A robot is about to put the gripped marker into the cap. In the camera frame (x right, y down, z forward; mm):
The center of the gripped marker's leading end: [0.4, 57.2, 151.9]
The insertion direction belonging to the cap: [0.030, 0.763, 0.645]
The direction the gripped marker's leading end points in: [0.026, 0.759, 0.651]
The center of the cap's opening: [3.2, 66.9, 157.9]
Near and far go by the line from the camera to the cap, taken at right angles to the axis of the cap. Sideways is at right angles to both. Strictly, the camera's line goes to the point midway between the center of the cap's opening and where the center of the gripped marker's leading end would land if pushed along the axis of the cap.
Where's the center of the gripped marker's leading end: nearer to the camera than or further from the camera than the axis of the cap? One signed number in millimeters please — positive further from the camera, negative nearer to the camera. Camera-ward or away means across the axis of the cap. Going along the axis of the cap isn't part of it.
2
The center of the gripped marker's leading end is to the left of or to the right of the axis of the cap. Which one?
left
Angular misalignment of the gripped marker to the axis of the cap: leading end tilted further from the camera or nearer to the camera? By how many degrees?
0°
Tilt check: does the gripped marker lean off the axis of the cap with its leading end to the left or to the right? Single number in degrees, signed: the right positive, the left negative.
0
